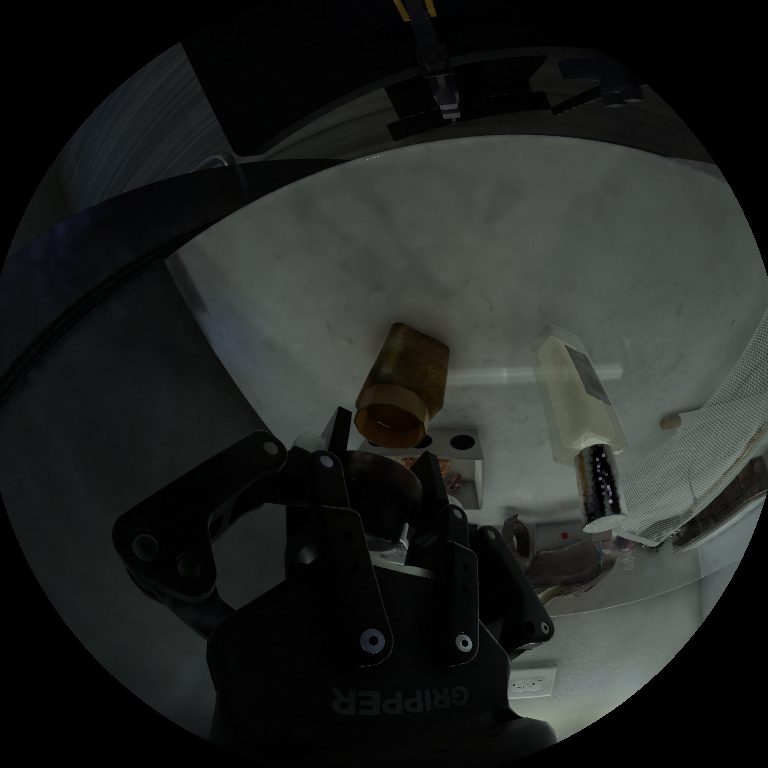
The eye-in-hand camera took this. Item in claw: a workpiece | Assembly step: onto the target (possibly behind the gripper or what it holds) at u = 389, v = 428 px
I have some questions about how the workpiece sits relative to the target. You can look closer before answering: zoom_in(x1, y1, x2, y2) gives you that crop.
zoom_in(260, 360, 440, 540)
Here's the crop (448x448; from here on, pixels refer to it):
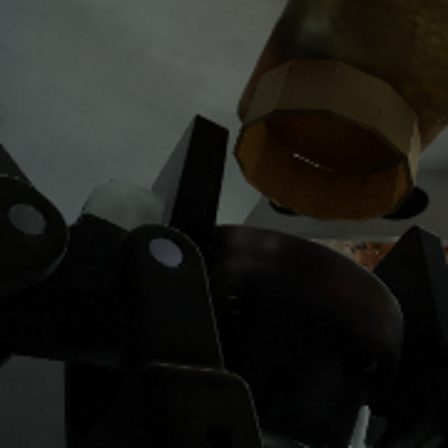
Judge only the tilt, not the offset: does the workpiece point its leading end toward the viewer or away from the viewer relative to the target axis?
away
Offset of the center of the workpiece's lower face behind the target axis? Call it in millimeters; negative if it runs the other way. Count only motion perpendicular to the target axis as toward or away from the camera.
0
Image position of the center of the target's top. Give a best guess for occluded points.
(322, 170)
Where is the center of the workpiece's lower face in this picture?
(282, 293)
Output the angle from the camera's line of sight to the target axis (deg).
54°
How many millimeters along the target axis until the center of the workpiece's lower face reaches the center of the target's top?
30 mm
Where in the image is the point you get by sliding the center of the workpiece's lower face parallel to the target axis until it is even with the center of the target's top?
(317, 170)
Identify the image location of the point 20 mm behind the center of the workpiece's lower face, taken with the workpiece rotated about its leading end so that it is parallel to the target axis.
(254, 391)
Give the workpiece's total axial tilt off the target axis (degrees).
5°
